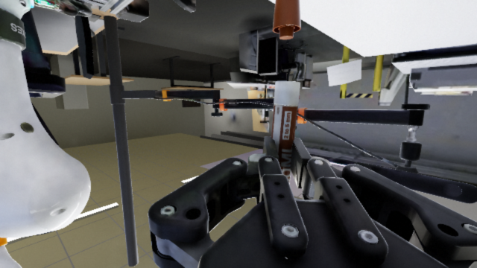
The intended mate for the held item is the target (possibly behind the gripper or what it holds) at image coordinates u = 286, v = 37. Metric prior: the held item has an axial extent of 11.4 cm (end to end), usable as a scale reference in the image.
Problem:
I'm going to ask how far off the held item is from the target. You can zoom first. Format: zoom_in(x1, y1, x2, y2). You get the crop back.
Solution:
zoom_in(240, 10, 370, 140)
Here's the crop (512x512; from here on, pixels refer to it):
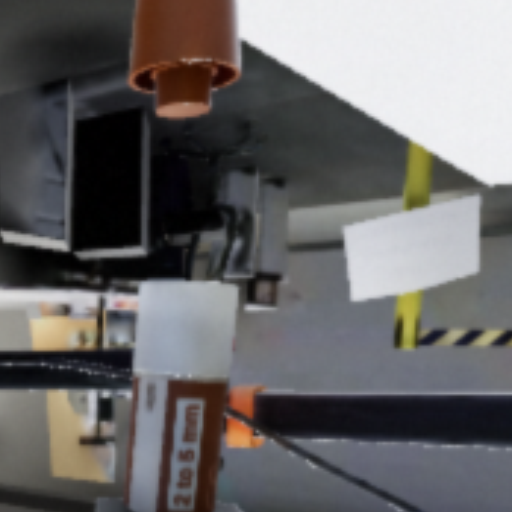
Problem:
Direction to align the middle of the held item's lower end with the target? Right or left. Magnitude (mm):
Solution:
1.9 mm left
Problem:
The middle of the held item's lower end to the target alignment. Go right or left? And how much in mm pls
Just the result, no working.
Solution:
1.9 mm left
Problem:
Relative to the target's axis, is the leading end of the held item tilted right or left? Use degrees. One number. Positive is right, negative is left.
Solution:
+4
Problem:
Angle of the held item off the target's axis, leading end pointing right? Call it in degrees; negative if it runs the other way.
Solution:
+4
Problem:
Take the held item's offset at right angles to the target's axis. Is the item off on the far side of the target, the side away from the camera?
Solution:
Yes
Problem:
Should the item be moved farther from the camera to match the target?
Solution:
No
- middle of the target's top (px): [182, 110]
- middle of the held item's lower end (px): [189, 283]
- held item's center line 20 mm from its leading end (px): [178, 391]
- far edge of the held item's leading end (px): [188, 286]
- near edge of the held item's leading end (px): [189, 280]
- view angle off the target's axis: 75°
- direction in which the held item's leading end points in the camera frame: [0.05, -0.98, -0.19]
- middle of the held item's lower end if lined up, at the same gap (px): [178, 280]
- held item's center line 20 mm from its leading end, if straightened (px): [185, 392]
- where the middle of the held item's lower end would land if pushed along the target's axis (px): [193, 121]
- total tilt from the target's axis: 4°
